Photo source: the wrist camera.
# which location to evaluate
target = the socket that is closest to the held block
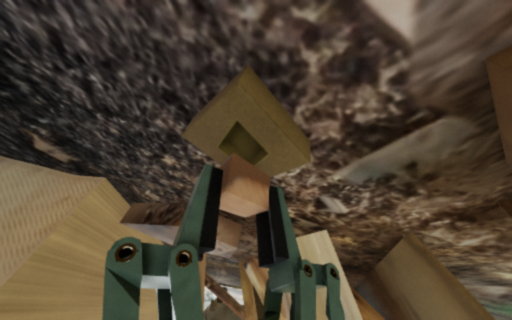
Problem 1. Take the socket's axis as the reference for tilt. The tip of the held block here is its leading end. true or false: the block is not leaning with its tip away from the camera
true

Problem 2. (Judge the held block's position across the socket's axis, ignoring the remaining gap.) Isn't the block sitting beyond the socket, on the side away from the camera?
No

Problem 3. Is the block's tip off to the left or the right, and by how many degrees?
The left, 7°

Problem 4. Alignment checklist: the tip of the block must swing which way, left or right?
right

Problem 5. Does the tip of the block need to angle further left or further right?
Further right

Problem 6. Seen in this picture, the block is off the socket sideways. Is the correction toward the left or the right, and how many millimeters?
Toward the left, 5.3 mm

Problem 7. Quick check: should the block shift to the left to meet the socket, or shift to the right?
It should shift to the left.
